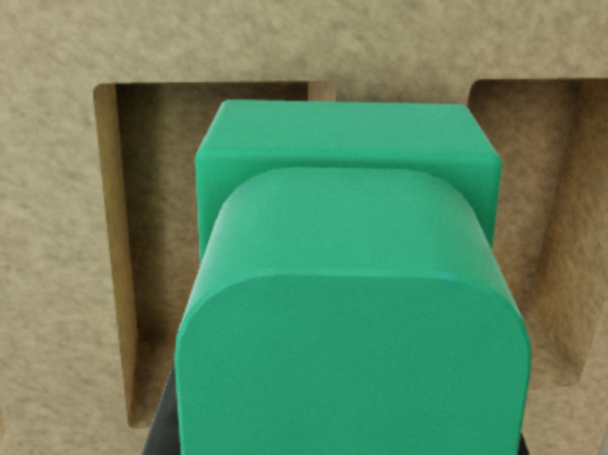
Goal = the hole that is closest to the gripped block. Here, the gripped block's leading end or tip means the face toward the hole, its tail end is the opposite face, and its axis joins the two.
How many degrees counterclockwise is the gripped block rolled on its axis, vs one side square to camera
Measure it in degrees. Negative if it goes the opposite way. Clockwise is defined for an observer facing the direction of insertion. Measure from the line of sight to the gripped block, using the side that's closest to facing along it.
-2.4
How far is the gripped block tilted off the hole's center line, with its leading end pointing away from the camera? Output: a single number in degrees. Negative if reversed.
7.7
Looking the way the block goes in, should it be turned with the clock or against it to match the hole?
With it
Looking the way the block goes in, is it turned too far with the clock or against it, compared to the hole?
Against it
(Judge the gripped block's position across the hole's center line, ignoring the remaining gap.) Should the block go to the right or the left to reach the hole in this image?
The left
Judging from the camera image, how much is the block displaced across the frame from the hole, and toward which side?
16.0 mm toward the right
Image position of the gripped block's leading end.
(337, 312)
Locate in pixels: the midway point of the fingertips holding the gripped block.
(336, 412)
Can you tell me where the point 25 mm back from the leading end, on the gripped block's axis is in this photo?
(340, 445)
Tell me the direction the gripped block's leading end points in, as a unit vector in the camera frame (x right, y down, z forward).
[0.01, -0.36, 0.93]
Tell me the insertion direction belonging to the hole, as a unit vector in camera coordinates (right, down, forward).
[-0.17, -0.46, 0.87]
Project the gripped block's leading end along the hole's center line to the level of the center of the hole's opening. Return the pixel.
(323, 262)
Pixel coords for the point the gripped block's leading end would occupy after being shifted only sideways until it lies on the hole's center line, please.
(224, 327)
